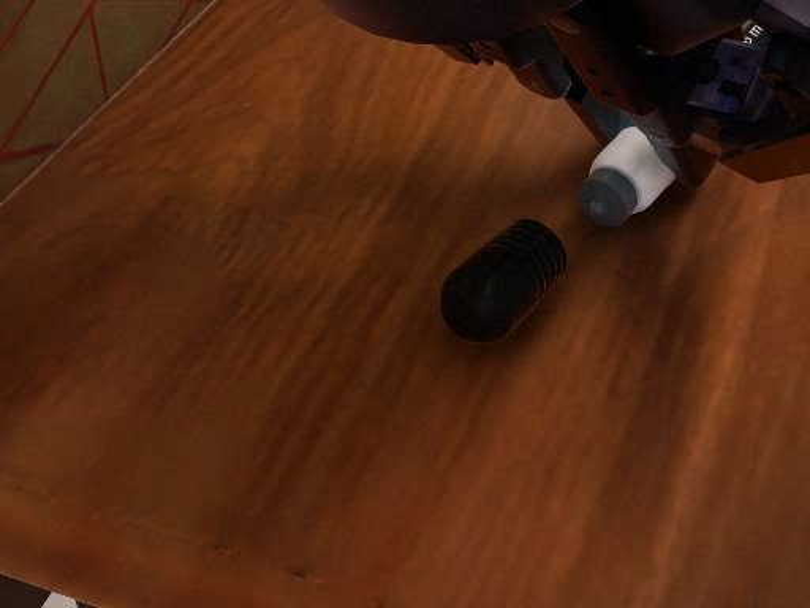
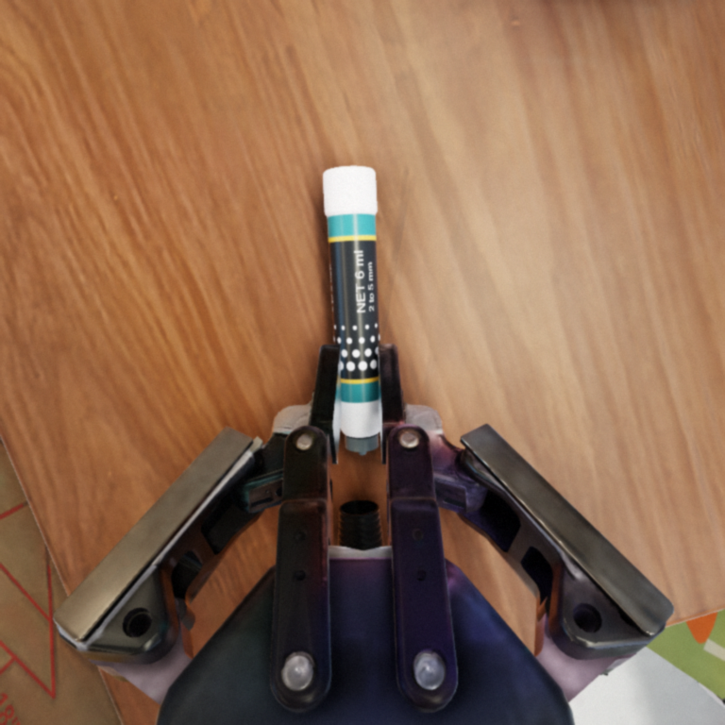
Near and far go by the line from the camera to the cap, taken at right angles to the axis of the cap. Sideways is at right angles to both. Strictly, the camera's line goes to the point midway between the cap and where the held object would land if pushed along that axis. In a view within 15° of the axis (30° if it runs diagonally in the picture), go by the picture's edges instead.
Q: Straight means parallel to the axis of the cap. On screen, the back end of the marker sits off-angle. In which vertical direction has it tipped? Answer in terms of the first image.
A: Up
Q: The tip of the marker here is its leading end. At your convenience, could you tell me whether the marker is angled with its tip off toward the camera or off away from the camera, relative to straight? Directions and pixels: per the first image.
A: Away
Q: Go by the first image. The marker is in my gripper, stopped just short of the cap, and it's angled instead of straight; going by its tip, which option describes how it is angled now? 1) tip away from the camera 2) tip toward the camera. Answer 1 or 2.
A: 1
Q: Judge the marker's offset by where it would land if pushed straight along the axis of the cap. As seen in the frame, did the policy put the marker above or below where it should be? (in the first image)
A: Below
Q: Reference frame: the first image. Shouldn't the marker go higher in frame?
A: Yes
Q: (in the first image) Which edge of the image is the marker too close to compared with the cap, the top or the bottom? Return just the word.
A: bottom
